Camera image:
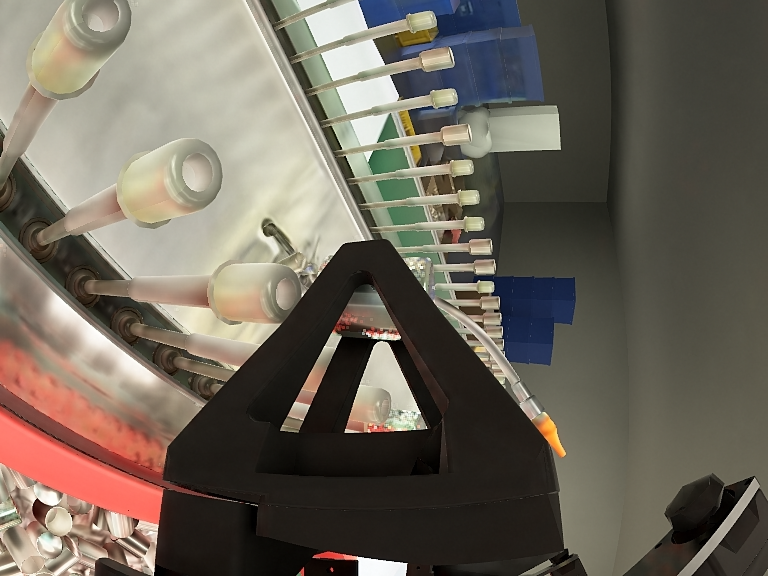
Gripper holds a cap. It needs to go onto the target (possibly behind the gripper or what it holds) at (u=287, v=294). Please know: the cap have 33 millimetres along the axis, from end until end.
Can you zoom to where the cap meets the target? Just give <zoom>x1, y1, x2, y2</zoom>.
<zoom>240, 120, 510, 390</zoom>
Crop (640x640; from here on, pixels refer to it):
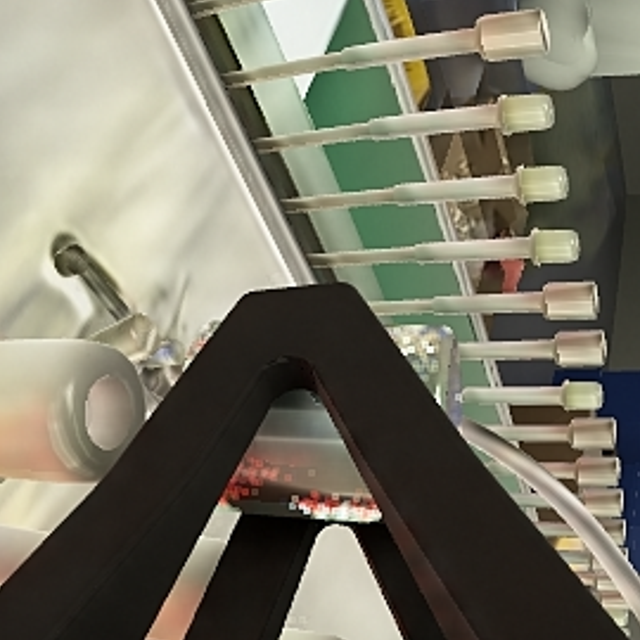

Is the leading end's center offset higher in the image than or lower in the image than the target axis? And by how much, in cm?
higher, 0.03 cm

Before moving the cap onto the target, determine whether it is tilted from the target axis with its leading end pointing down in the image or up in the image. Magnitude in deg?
0°

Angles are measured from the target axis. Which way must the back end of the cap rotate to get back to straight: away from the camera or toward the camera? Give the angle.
Toward the camera, 13°

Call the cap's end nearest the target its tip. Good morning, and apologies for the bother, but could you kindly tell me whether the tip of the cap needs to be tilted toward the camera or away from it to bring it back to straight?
Away

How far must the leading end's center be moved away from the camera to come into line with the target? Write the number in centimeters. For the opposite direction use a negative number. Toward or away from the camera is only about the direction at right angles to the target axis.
-0.55

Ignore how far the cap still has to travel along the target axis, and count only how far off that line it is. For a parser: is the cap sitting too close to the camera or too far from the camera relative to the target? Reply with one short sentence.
It is too far from the camera.

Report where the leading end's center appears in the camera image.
[213, 415]

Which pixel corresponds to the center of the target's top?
[112, 413]

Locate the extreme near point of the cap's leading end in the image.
[176, 413]

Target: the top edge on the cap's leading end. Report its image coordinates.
[218, 321]

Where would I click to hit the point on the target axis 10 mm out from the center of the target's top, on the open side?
[169, 416]

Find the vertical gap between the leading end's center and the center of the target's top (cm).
1.33 cm

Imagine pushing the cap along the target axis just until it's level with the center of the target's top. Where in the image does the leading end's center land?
[136, 412]

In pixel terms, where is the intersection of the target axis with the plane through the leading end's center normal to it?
[190, 417]

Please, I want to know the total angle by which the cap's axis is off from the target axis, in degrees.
13°
